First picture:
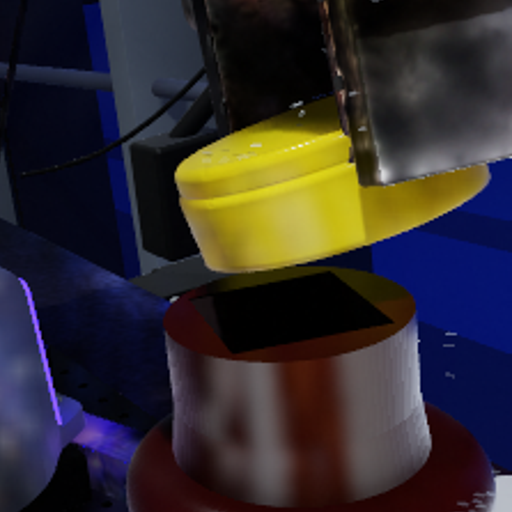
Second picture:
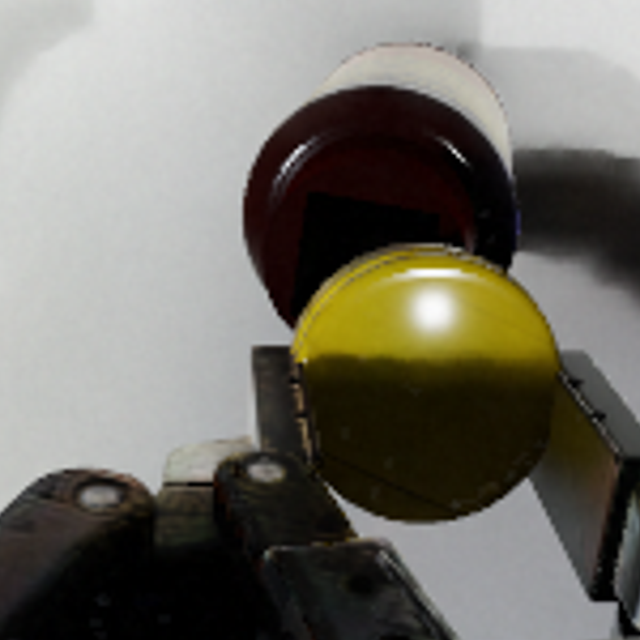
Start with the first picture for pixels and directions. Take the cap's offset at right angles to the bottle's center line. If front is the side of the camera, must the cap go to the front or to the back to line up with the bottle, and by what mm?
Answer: To the front, 15 mm.

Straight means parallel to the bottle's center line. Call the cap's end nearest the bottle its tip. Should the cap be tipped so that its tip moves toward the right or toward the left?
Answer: Its tip should move toward the left.

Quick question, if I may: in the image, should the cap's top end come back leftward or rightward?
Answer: It should come back 13° rightward.

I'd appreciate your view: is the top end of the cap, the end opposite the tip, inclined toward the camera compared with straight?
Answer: No

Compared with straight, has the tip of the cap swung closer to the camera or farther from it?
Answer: closer

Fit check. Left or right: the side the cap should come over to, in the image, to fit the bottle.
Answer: Left

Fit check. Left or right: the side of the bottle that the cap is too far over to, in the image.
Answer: Right
